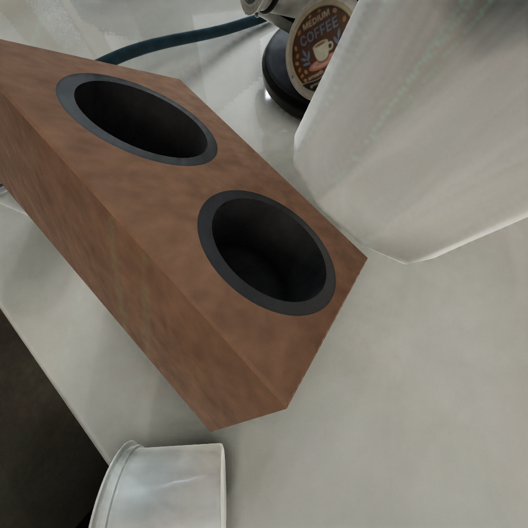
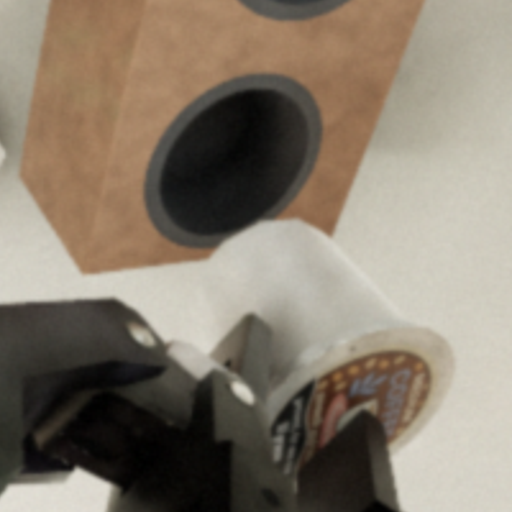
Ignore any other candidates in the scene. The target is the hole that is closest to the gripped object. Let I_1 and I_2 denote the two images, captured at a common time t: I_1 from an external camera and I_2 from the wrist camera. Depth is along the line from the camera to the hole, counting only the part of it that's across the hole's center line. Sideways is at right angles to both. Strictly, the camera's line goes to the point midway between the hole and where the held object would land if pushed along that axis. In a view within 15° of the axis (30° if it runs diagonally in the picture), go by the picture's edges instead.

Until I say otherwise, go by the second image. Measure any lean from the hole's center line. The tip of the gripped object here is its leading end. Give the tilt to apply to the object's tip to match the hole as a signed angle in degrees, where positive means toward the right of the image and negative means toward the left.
-5°

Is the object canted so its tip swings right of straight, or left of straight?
Right

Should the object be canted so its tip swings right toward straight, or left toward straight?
Left

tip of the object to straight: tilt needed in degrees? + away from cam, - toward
-4°

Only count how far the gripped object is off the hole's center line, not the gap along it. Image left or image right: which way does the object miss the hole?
Image left
